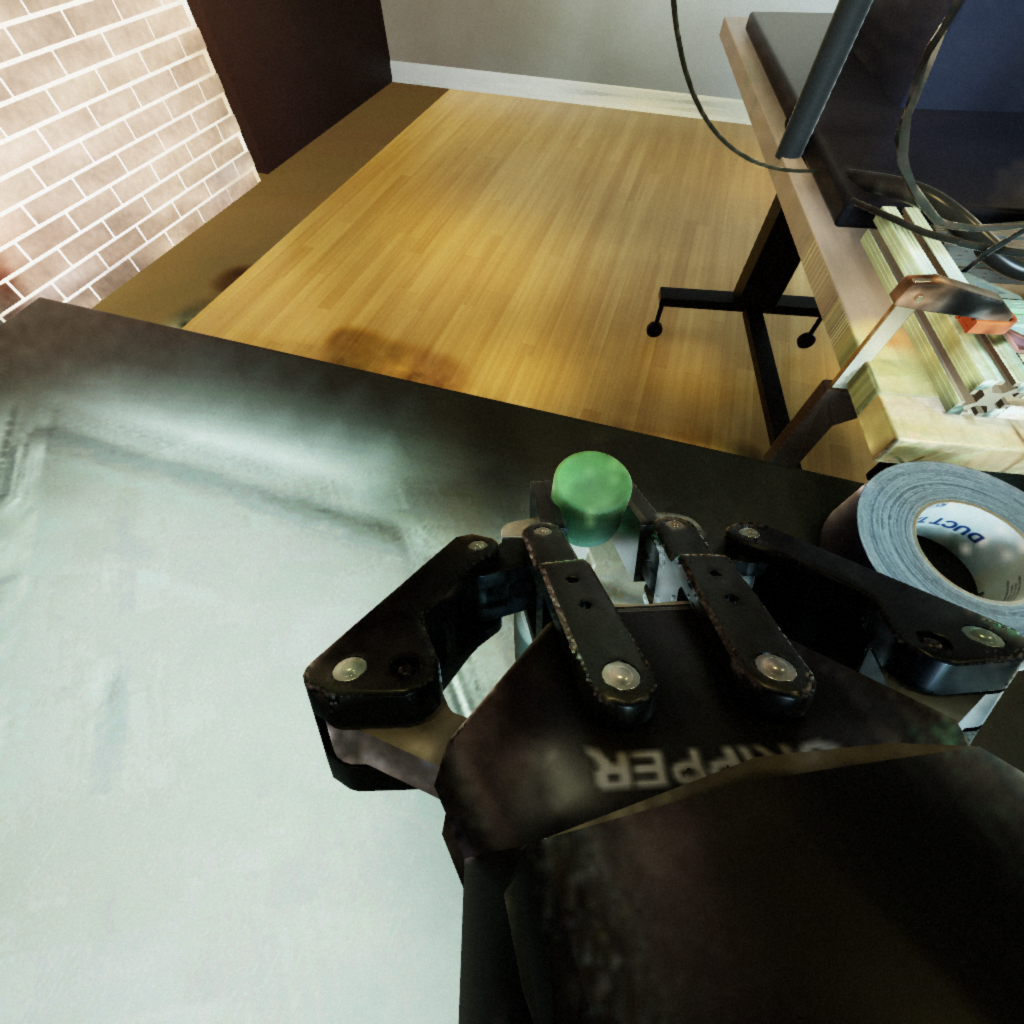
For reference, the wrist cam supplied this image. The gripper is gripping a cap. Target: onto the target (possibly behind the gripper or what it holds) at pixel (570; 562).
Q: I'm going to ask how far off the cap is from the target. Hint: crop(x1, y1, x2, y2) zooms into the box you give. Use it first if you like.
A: crop(470, 420, 670, 620)
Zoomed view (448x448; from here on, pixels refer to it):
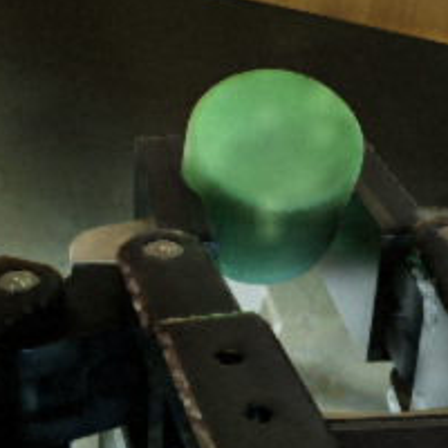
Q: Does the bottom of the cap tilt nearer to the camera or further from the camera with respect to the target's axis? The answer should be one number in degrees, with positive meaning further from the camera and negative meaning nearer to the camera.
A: -1
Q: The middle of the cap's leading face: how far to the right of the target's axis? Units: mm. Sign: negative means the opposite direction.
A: +0.5
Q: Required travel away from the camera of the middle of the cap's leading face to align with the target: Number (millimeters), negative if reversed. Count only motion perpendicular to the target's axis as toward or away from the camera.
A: -4.4
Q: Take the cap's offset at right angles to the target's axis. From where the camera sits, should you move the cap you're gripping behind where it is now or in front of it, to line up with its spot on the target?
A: In front
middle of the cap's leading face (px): (254, 217)
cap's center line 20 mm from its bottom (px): (273, 145)
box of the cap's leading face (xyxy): [177, 153, 332, 285]
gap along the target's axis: 30.1 mm
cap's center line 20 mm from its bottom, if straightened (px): (273, 146)
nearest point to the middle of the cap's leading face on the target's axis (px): (245, 239)
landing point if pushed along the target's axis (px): (233, 298)
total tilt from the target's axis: 1°
